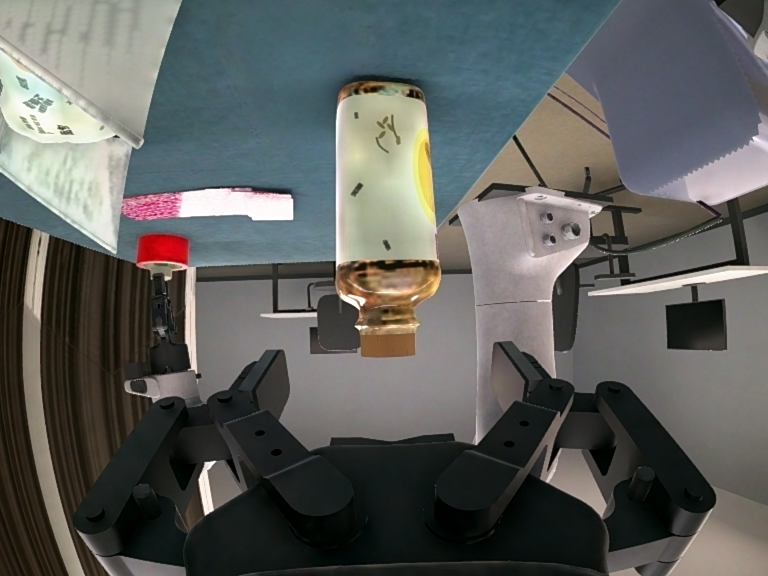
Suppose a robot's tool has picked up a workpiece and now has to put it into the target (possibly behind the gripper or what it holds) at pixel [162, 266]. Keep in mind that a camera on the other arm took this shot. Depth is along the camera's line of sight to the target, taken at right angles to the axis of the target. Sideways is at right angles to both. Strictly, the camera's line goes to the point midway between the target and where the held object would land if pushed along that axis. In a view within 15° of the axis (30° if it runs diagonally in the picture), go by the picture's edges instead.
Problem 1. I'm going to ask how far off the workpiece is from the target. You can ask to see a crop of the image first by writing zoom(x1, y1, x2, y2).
zoom(120, 220, 220, 320)
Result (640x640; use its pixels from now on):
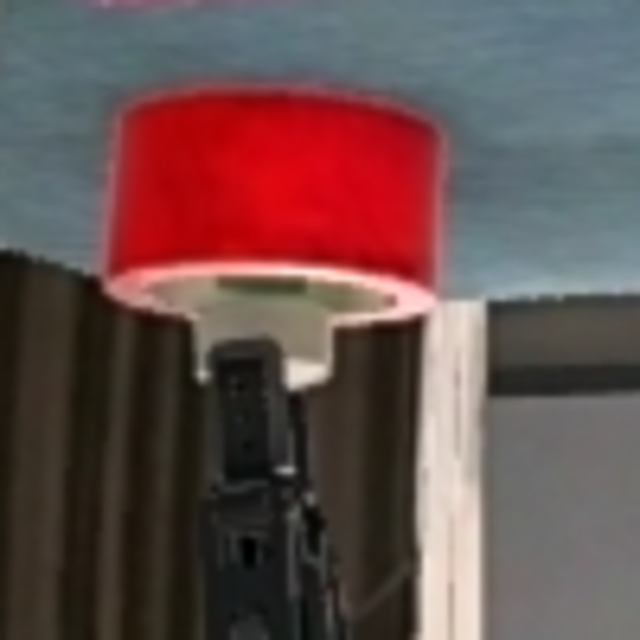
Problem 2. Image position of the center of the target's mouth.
(270, 297)
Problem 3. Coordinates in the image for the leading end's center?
(262, 314)
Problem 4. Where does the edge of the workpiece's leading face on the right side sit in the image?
(329, 311)
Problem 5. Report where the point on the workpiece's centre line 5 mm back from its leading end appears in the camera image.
(262, 331)
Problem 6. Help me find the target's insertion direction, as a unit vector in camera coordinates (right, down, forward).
[-0.04, -0.99, 0.10]
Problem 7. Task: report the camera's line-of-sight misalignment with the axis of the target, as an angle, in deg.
81
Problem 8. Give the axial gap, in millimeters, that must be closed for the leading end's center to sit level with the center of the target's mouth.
4.7 mm
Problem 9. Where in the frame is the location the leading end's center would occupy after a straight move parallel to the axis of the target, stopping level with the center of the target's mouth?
(263, 298)
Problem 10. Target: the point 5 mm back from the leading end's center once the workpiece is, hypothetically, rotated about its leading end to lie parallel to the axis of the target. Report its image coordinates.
(261, 332)
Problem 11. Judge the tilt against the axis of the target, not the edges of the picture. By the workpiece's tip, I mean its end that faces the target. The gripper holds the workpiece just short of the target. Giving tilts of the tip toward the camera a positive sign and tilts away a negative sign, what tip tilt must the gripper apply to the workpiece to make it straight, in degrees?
+5°
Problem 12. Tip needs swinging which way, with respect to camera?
Toward the camera.
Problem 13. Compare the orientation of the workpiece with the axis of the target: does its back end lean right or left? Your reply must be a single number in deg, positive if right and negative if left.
+5
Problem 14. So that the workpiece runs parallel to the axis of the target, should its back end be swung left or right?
left
